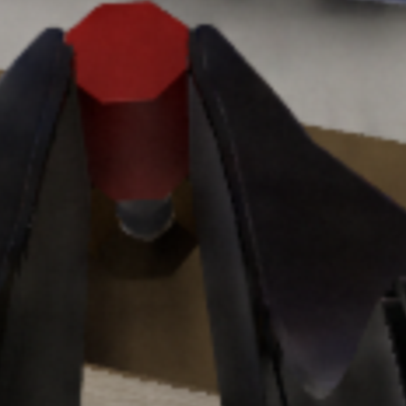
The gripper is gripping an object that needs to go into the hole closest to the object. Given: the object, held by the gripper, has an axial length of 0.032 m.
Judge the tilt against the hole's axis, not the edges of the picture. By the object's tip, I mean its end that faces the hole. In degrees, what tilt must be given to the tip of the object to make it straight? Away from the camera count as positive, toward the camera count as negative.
+13°

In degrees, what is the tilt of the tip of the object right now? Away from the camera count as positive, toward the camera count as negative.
-13°

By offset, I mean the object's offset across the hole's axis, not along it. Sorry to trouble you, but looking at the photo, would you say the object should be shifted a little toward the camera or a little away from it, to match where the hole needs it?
away
